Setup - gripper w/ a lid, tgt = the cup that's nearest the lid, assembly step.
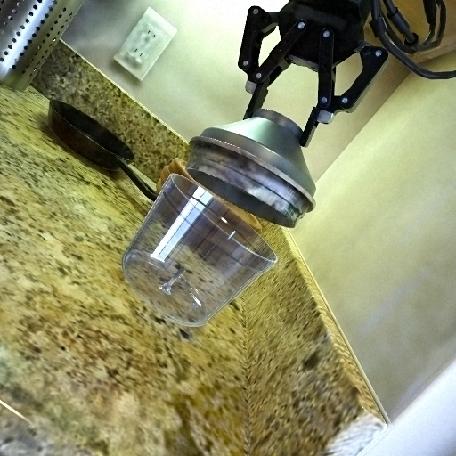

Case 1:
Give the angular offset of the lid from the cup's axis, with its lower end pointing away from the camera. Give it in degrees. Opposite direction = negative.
-15

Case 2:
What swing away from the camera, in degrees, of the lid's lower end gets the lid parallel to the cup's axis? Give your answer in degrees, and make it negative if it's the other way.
15

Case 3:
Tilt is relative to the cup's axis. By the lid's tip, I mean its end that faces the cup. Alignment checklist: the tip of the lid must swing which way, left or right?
left

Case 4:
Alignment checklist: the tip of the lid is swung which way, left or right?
right

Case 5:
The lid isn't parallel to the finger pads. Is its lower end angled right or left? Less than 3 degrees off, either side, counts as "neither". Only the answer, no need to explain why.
neither

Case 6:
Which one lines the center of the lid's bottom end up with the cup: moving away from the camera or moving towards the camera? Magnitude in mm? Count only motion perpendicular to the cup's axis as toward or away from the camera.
Hard to tell from this view: somewhere between 7.0 mm towards and 18.0 mm away. I'd look again from closer, or from another side.
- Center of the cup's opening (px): (225, 216)
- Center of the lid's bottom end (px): (239, 199)
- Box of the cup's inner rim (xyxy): [171, 175, 275, 260]
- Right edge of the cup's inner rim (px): (275, 258)
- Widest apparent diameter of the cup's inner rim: 133 px
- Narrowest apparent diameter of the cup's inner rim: 22 px
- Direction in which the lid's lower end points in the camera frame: [-0.47, 0.88, -0.07]
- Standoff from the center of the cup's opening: 22.5 mm
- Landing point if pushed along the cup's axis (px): (224, 216)
